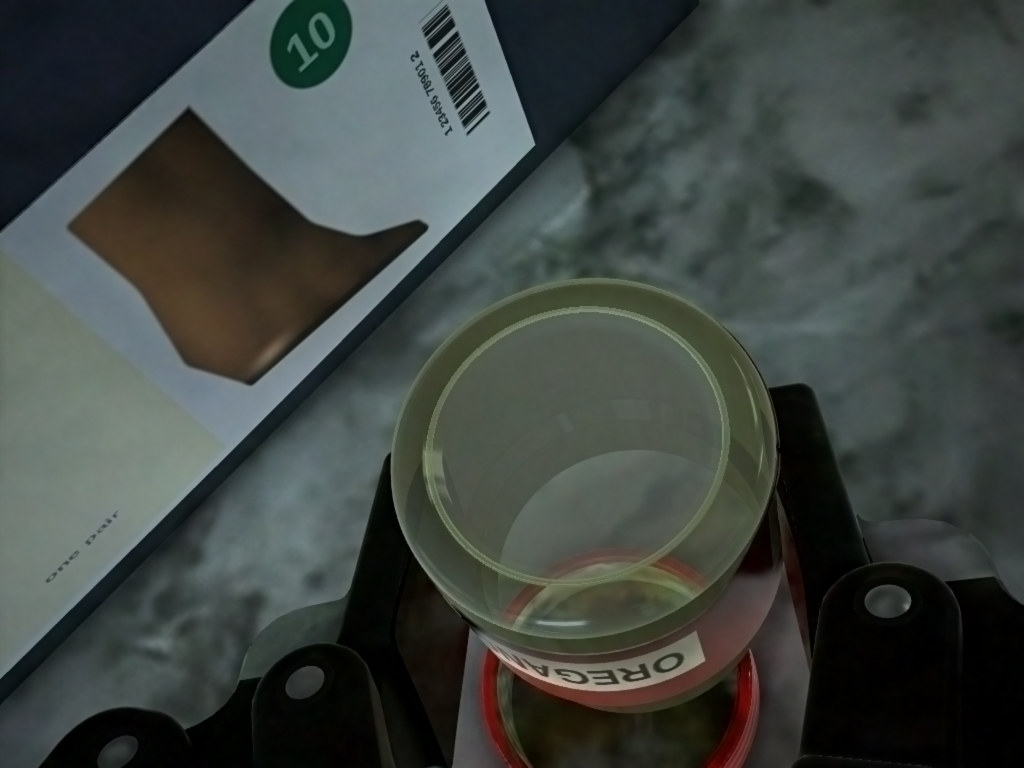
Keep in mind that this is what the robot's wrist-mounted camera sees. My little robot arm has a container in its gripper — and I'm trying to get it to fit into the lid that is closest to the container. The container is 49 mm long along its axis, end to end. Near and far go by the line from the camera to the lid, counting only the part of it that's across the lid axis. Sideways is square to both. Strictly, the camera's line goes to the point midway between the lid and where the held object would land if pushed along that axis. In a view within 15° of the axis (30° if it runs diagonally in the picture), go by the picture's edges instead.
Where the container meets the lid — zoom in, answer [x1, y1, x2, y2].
[370, 188, 950, 768]
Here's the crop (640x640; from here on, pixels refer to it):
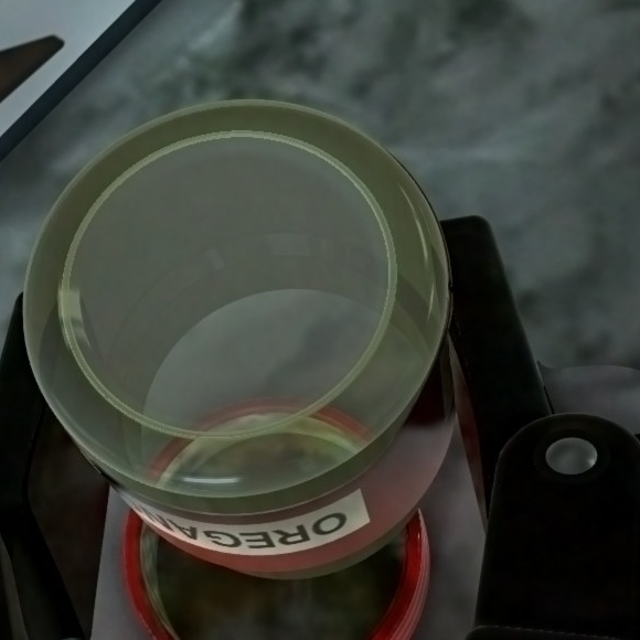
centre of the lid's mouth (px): [268, 538]
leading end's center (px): [287, 426]
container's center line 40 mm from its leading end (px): [236, 308]
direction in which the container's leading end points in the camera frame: [0.22, 0.46, 0.86]
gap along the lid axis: 21.1 mm
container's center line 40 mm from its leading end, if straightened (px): [226, 305]
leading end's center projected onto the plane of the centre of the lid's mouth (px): [311, 473]
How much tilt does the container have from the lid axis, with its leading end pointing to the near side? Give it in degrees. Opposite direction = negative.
-1.2
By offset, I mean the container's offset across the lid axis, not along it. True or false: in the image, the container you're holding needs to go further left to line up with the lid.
True
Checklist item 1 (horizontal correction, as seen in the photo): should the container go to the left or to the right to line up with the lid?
Left
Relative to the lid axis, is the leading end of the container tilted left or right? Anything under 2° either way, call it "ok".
ok
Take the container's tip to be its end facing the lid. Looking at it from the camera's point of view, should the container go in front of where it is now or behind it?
front
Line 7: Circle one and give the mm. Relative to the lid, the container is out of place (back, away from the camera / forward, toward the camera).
Back, away from the camera, 5.0 mm
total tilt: 1.6°
